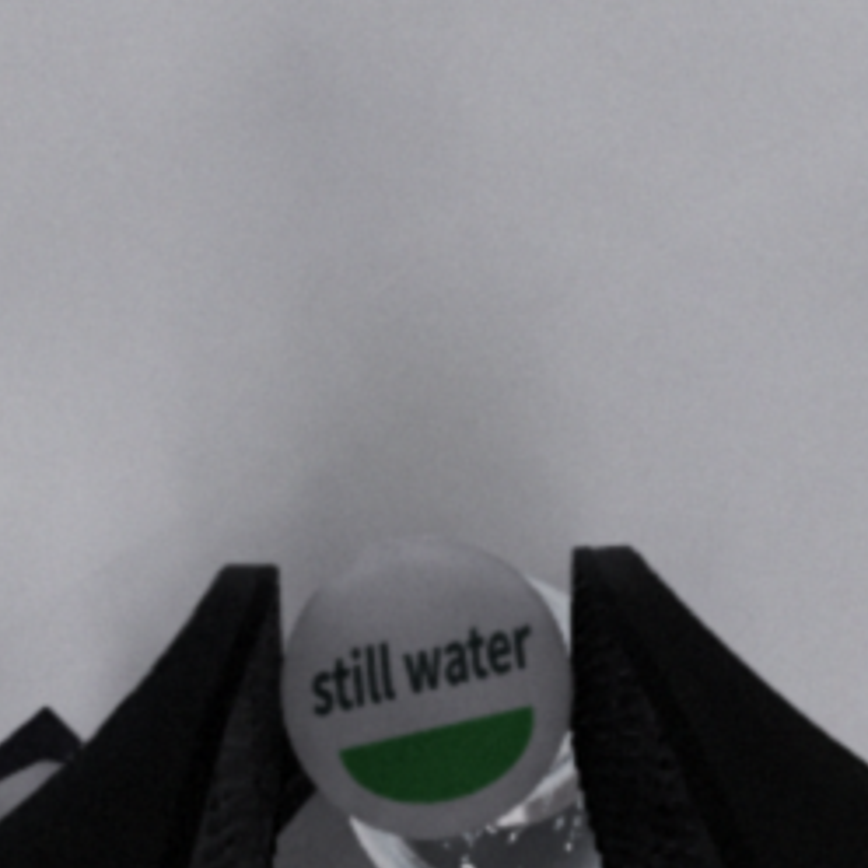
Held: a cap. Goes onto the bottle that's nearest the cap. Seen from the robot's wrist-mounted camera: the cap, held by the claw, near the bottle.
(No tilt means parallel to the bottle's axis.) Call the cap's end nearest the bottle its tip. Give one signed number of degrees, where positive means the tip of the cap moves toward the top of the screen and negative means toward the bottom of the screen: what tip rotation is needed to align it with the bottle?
-16

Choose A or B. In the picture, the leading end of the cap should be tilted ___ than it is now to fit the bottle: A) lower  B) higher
A

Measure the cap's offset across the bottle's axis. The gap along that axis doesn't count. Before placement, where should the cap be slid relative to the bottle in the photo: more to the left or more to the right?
It should be slid more to the right.

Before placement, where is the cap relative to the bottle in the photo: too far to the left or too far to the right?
It's too far to the left.

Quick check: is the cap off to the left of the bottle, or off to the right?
It's off to the left.

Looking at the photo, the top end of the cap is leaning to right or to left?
right

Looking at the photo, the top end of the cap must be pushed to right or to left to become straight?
left

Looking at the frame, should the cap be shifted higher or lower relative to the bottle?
Higher

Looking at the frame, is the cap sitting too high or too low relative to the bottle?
Too low
